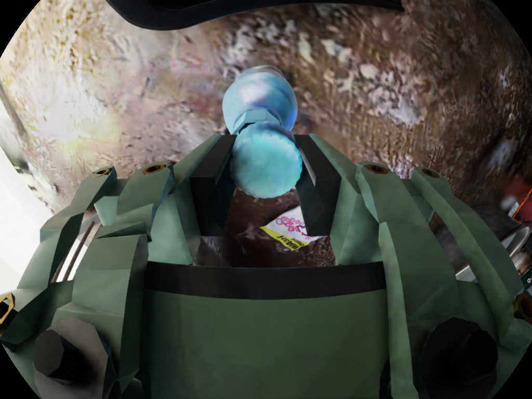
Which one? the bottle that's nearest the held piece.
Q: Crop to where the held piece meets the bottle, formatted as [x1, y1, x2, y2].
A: [180, 80, 320, 220]
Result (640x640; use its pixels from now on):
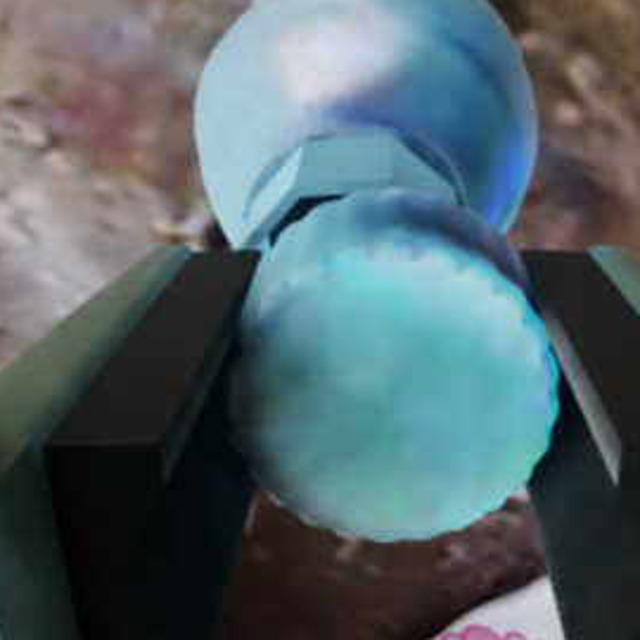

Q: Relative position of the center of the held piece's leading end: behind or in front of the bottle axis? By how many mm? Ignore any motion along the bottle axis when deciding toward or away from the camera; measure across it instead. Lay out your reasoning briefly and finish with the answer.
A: Leading end at (391, 326), bottle at (352, 287)
Gap along the axis ≈ 3.5 mm
Pushed straight on, it lands at (391, 311)
Its miss has a component of 23.4 px away from the viewer
Scale that way ≈ 8.05 px/mm
Offset = 23.4 / 8.05 = 2.9 mm
Answer: behind, 2.9 mm

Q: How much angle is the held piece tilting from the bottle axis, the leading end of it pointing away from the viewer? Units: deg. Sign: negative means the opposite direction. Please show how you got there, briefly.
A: If it were straight, the held piece would be seen about 28° from end-on
It's seen about 23° from end-on
Its rear end leans 28 - 23 = 5° toward the viewer, so its leading end points away from the viewer
Answer: 5
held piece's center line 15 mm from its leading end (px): (392, 388)
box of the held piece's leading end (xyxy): [245, 184, 537, 453]
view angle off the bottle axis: 26°
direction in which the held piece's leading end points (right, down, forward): [0.00, -0.59, 0.81]
